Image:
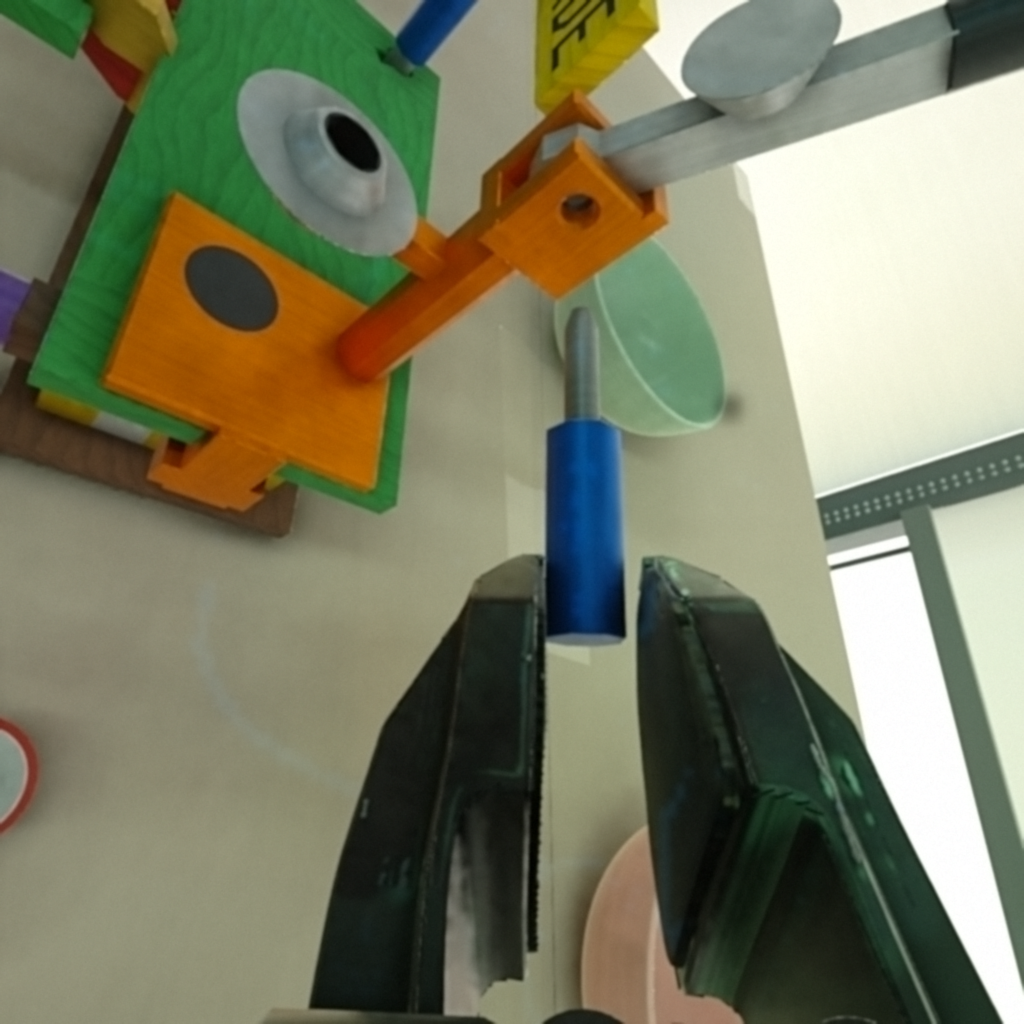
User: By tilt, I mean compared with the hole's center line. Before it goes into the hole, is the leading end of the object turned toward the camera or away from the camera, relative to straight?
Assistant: toward
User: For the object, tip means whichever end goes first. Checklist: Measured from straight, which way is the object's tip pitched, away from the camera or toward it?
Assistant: The tip is pitched 6° toward the camera.
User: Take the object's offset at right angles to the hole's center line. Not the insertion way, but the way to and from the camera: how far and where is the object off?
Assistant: 5.3 mm too far from the camera
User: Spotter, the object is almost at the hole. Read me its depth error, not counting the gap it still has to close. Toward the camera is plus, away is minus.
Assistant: -5.3 mm
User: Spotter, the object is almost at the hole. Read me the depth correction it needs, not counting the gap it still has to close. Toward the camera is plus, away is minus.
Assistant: +5.3 mm
